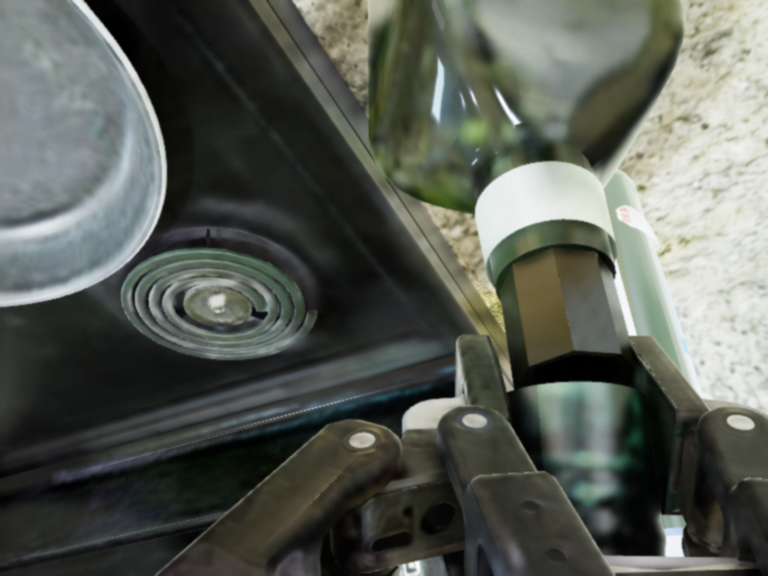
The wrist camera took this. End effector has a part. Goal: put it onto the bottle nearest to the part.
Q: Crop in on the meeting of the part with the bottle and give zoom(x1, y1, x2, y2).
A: zoom(420, 316, 680, 576)
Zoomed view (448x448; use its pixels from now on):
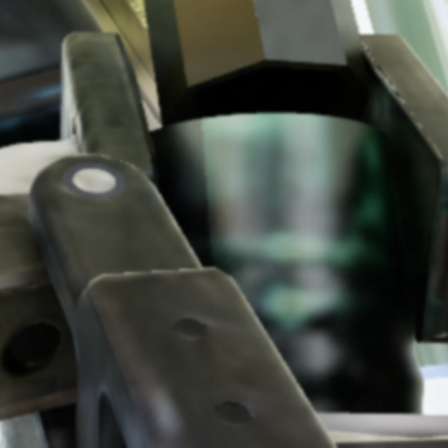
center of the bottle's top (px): (268, 114)
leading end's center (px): (253, 151)
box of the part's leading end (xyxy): [121, 112, 390, 183]
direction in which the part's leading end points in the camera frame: [0.02, -0.91, 0.41]
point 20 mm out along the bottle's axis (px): (300, 271)
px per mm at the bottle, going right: 8.5
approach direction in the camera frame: [-0.02, -0.79, 0.61]
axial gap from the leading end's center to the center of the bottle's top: 5.7 mm
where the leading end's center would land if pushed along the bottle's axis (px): (245, 109)
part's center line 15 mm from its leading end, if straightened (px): (277, 272)
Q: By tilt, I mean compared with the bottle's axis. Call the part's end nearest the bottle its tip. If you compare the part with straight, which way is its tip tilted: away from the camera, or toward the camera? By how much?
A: Toward the camera, 12 degrees
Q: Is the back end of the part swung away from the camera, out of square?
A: Yes
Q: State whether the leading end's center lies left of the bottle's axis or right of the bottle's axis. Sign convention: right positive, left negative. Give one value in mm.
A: -2.5
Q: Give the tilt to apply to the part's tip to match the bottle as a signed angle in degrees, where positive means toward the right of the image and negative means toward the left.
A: -6°
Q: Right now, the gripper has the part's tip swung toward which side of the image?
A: Right
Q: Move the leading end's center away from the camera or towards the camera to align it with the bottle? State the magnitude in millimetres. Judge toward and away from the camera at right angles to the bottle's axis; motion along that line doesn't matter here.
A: 2.2 mm away
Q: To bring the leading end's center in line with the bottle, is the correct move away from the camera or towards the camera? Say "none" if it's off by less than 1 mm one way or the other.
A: away
